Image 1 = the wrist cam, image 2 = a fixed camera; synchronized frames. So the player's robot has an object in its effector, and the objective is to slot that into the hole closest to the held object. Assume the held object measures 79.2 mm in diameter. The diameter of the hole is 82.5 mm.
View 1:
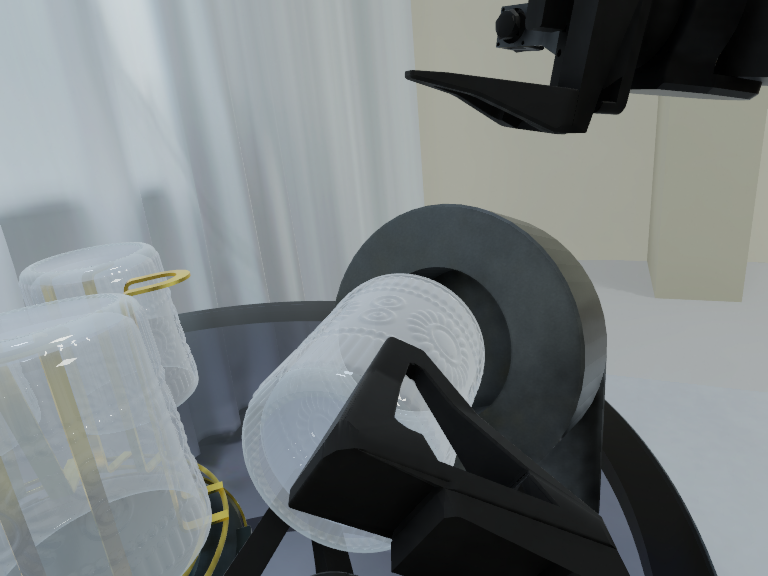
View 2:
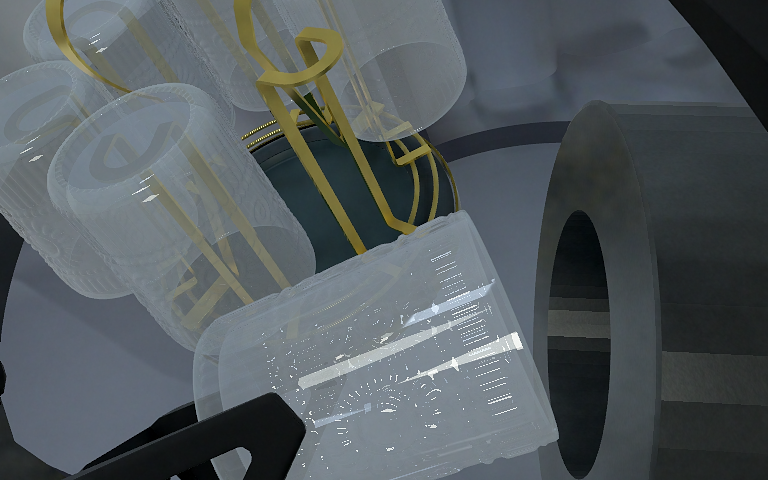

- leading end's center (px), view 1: (406, 347)
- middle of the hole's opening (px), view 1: (435, 344)
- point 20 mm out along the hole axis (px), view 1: (416, 349)
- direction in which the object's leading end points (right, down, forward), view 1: [0.29, -0.30, 0.91]
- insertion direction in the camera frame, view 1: [0.58, -0.02, 0.81]
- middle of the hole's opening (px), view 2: (572, 340)
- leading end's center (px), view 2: (509, 320)
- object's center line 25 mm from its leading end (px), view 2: (437, 347)
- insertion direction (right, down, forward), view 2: [1.00, 0.04, -0.06]
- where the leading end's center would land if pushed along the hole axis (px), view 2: (570, 322)
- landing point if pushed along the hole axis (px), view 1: (425, 342)
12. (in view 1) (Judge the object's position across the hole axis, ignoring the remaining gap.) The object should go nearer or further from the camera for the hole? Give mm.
Nearer, 5.8 mm.
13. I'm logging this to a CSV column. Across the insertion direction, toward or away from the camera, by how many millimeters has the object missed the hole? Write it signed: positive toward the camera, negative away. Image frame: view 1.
-5.8
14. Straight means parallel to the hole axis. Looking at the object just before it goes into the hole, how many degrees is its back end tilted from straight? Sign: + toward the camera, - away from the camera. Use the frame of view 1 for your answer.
+12.7°
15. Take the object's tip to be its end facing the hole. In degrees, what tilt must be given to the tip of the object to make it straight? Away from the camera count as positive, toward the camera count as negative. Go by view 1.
-12.7°
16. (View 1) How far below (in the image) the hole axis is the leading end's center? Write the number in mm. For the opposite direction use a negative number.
-2.2
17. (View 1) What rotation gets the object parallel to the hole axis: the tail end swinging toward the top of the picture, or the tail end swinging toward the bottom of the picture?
up
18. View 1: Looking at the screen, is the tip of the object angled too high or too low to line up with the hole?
Too high
